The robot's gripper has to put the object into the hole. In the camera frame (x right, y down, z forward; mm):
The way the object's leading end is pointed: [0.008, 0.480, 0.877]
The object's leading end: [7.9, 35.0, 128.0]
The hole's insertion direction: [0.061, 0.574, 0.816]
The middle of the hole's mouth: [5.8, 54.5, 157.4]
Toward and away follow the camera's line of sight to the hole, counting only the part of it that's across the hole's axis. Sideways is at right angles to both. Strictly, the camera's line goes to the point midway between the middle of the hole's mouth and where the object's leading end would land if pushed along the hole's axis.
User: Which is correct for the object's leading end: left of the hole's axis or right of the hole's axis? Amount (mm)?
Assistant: Right, 4 mm
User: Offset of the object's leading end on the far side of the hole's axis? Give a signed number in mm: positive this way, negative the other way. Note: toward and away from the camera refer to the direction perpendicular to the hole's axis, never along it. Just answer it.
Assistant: -1
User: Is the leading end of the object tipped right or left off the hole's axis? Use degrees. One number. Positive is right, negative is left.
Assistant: -3
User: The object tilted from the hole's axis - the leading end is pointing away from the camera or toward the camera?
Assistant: Away
